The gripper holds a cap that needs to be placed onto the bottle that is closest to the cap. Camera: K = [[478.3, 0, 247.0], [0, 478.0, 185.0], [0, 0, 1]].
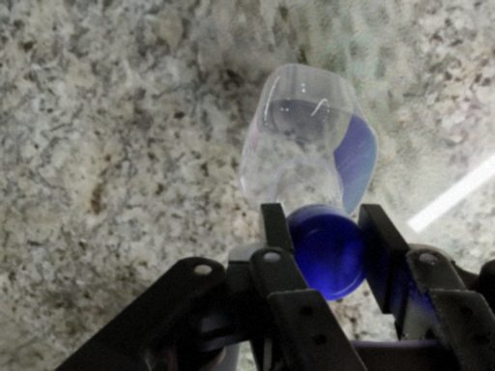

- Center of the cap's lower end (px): (317, 244)
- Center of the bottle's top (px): (305, 211)
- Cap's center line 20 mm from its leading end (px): (328, 261)
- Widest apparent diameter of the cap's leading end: 84 px
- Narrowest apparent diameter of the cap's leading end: 80 px
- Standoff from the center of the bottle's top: 19.3 mm
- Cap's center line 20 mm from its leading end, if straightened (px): (319, 275)
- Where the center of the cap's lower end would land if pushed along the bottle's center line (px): (315, 219)

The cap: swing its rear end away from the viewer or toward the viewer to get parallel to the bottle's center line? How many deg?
Away, 14°

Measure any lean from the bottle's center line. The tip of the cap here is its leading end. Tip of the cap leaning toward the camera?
No

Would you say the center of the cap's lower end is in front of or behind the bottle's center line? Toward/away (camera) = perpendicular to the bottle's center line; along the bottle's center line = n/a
Behind

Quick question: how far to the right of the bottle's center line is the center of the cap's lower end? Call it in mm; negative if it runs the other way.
+3.8

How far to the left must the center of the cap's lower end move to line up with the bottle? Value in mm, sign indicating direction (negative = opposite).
+3.8
